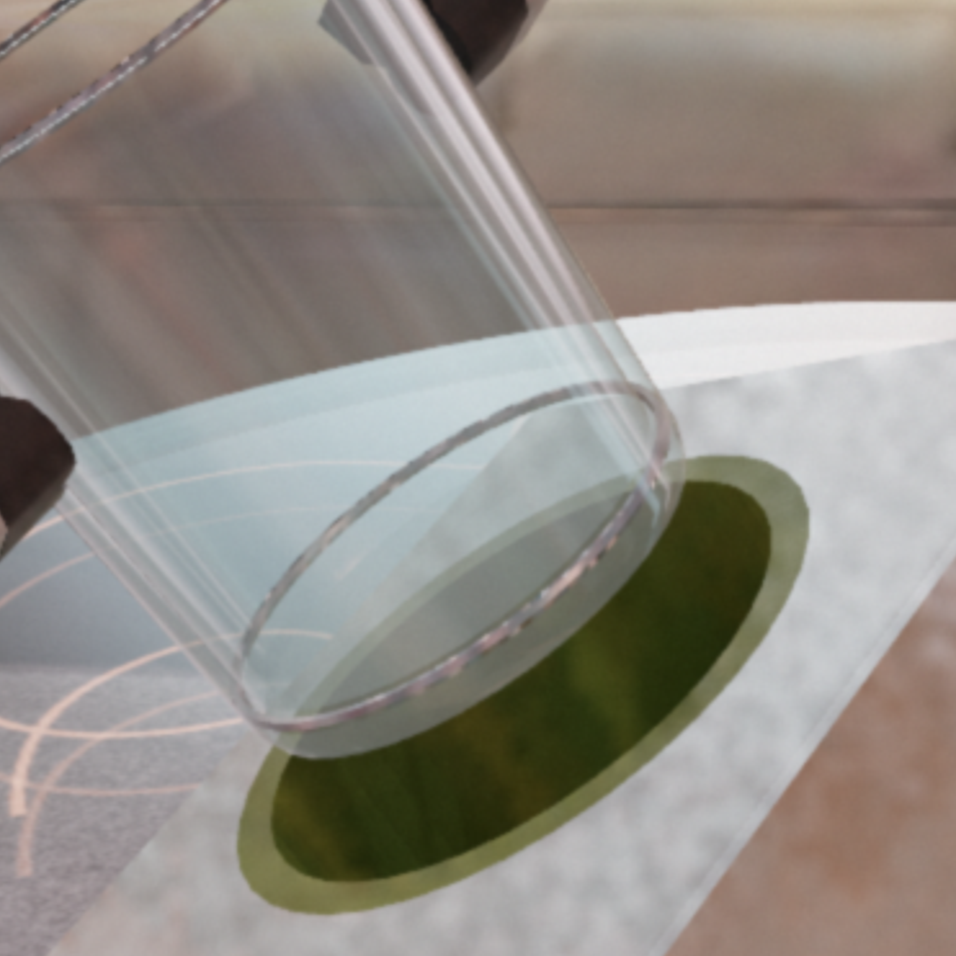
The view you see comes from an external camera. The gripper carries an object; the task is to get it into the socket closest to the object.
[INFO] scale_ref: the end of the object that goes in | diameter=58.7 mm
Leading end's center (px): (470, 582)
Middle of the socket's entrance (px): (514, 670)
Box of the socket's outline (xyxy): [272, 480, 771, 881]
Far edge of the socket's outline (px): (451, 582)
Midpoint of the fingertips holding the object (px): (284, 285)
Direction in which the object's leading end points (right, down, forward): [0.54, 0.75, 0.38]
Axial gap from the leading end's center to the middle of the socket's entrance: 0.90 cm
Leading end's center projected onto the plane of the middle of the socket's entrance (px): (515, 644)
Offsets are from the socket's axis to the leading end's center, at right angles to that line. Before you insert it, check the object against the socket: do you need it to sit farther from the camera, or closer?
Closer
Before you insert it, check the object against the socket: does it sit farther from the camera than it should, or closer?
Farther
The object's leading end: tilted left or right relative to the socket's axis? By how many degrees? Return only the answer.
0°
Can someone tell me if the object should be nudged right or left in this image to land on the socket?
It should be nudged left.
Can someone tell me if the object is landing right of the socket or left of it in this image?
It's landing right of it.
